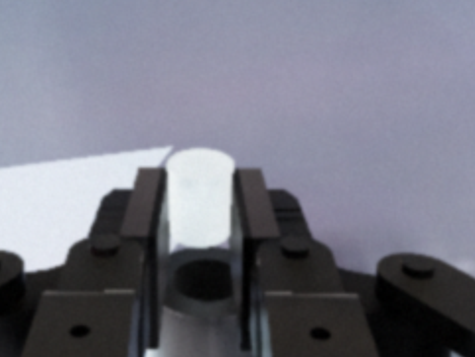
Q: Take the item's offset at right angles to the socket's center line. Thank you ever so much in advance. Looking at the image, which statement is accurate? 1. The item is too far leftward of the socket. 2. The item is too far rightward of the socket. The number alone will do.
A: 1

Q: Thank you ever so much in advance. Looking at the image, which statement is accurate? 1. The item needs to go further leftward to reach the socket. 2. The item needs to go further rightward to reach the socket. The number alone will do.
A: 2

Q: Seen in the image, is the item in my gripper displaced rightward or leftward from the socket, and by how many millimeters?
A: Leftward, 1.9 mm

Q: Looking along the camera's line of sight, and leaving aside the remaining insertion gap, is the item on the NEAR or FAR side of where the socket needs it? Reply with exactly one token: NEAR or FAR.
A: FAR

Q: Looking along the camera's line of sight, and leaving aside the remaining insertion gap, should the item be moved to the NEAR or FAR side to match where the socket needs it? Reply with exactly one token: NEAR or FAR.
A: NEAR

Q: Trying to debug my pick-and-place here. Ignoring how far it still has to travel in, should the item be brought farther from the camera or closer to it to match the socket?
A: Closer
